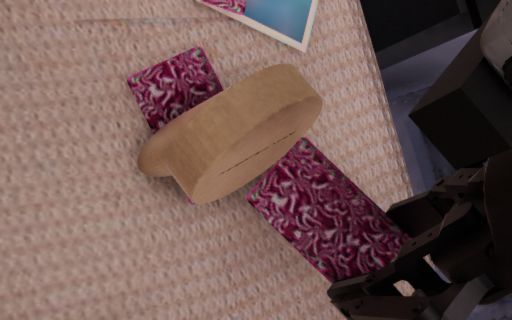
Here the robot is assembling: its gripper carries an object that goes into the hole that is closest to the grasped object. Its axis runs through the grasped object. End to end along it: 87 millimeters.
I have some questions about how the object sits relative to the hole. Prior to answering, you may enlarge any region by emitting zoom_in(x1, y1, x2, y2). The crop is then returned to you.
zoom_in(210, 50, 480, 320)
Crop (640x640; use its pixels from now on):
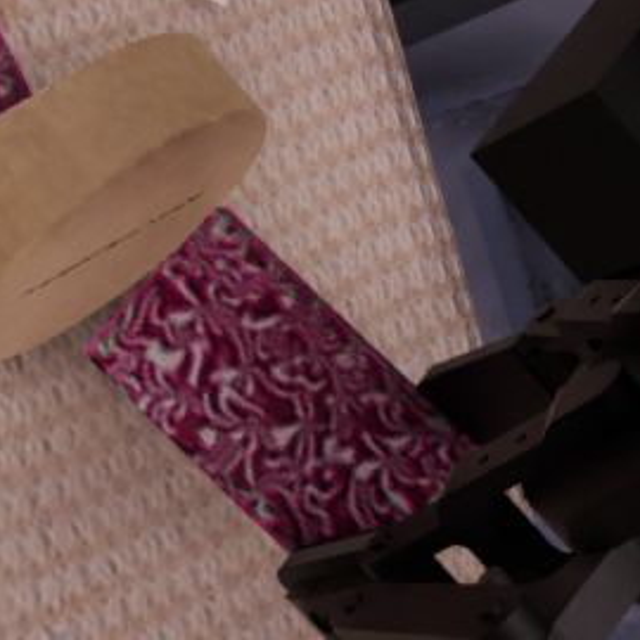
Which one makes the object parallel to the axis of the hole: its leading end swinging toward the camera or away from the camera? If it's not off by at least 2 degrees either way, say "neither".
away
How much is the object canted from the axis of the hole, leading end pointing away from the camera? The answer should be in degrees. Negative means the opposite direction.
-14
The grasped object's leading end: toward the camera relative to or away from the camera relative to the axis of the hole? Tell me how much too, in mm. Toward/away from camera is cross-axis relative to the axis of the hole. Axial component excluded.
Can't tell exactly from this view: probably between 5.0 mm toward and 4.0 mm away. I'd look again from closer, or from another side.
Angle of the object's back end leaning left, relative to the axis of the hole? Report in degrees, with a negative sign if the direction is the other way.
-8
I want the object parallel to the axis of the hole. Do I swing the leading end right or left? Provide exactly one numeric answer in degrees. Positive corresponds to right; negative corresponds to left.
8
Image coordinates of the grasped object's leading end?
(154, 273)
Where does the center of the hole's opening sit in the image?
(115, 243)
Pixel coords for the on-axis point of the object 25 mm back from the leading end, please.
(232, 348)
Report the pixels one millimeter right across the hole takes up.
4.3
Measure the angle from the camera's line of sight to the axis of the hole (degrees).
76 degrees
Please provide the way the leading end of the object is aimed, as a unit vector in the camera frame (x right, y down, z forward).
[-0.72, -0.69, 0.00]
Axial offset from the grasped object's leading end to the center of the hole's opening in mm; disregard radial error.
12.3 mm
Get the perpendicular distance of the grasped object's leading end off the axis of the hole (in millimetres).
4.5 mm
